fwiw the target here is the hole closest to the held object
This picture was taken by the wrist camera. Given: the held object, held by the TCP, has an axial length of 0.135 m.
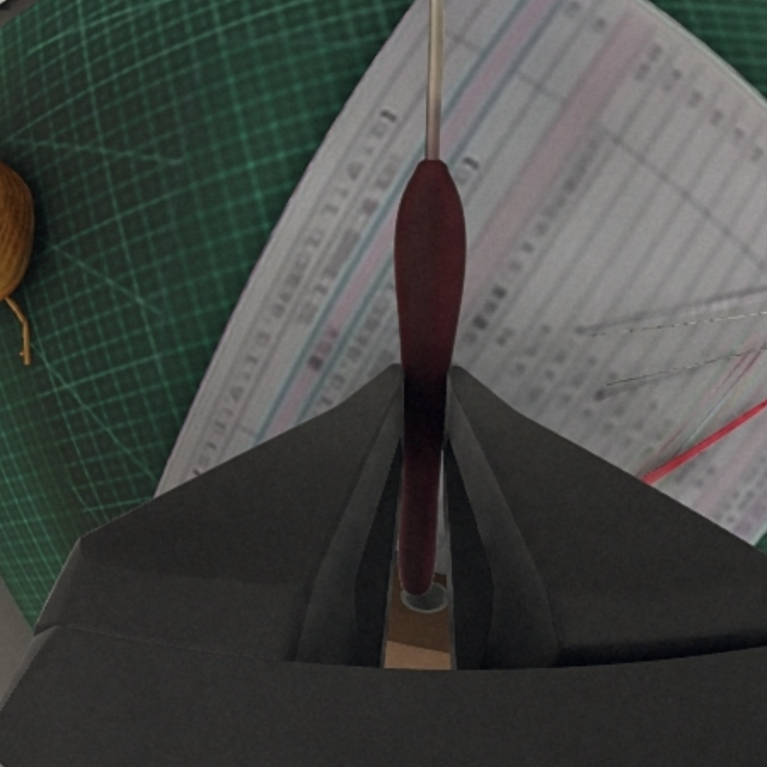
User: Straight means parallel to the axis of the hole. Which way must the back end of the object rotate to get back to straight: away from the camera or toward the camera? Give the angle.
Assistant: Toward the camera, 2°
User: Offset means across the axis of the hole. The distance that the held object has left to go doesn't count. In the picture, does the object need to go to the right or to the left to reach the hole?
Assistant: It needs to go to the right.
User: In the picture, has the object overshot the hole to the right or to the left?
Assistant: It has overshot to the left.
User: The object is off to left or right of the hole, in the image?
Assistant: Left
